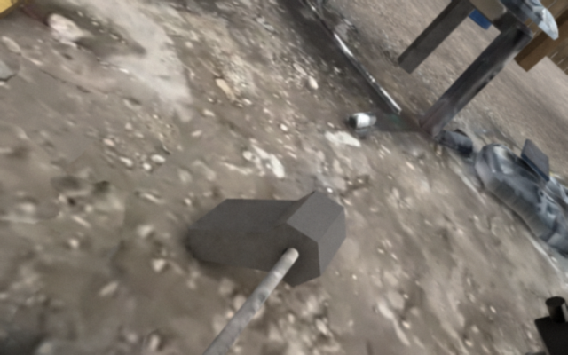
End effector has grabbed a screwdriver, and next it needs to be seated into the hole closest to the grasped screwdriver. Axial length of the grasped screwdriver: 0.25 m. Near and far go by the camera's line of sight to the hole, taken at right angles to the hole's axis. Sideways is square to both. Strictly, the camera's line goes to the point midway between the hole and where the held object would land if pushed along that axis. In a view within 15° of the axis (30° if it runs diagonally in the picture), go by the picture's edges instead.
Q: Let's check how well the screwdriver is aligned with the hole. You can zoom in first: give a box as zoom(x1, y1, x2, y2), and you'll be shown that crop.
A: zoom(250, 210, 350, 310)
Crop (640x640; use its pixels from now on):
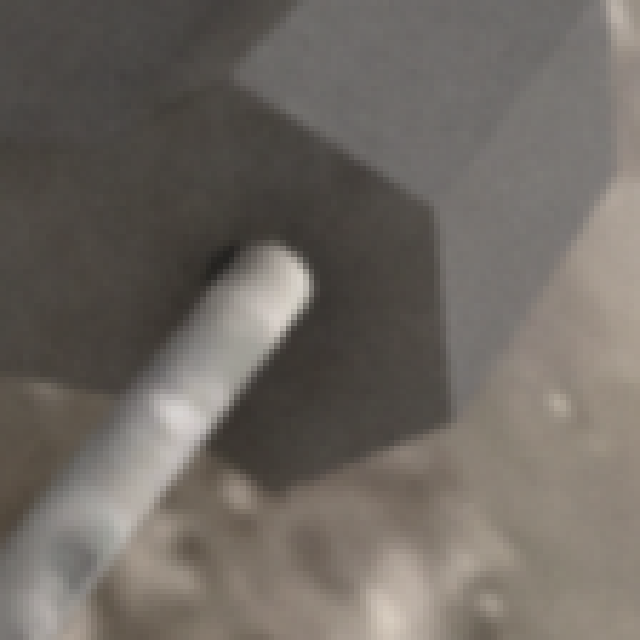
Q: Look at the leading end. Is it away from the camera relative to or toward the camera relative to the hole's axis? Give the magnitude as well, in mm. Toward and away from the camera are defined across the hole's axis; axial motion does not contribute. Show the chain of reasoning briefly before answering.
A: Leading end at (272, 279), hole at (252, 292)
Gap along the axis ≈ 3.2 mm
Pushed straight in, it lands at (284, 264)
Its miss has a component of 41.3 px toward the camera
Scale that way ≈ 7.9 px/mm
Offset = 41.3 / 7.9 = 5.2 mm
=> Toward, 5.2 mm
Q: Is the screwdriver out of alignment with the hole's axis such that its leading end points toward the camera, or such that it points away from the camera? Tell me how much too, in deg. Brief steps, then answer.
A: If it were straight, the screwdriver would be seen about 37° from end-on
It's seen about 37° from end-on
Its rear end leans 37 - 37 = 0°
=> 0°
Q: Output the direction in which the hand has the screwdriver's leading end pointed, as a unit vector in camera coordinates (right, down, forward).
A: [0.39, -0.33, 0.86]
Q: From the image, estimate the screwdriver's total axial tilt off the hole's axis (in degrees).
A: 0°
